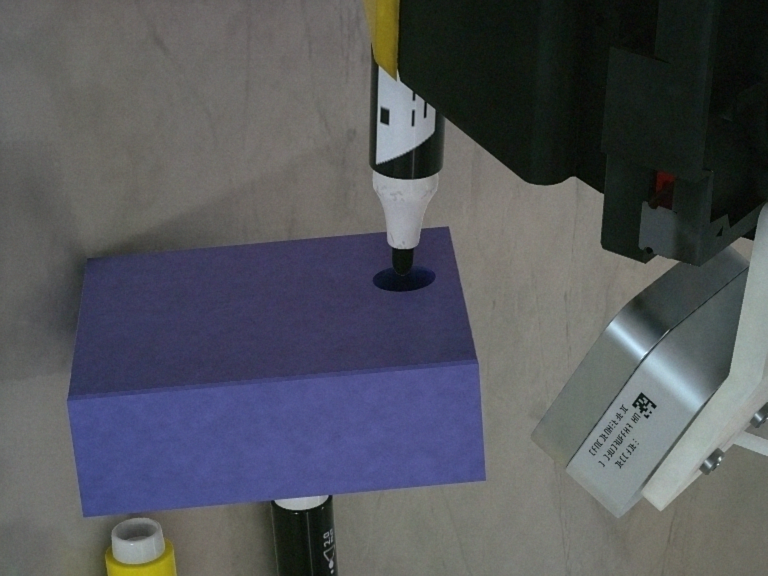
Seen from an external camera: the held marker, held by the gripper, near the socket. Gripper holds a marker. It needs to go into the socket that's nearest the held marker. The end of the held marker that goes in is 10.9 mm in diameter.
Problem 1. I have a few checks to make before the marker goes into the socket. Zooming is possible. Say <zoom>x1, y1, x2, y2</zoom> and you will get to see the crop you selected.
<zoom>230, 100, 470, 340</zoom>
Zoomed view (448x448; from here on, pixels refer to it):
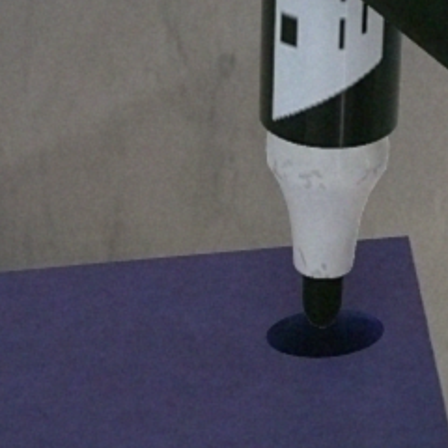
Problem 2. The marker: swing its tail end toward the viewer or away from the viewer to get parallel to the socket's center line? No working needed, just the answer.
Away
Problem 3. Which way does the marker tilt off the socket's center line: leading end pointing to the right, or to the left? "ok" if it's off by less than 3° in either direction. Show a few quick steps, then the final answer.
Leading end at [321, 326]
30 mm back along its center line: [329, 84]
If it were straight, that would be at [302, 74]
The difference has a component of 26.9 px to the right
At about 9.22 px/mm, that's 26.9 / 9.22 = 2.9 mm
Its tail end leans asin(2.9 / 30) = 6° that way, so its leading end points to the left
Answer: Left
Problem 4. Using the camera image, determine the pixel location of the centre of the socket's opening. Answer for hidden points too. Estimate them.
[325, 333]
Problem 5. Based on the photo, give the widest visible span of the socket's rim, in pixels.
119 px
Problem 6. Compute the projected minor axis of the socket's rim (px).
48 px
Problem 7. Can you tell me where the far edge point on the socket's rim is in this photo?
[323, 309]
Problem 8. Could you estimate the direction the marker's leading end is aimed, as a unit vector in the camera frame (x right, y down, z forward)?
[-0.03, 0.87, 0.49]
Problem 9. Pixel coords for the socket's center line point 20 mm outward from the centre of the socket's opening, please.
[312, 167]
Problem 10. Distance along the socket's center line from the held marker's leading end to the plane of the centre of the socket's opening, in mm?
0.9 mm
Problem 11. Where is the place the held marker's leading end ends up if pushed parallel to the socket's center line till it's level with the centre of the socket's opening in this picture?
[321, 333]
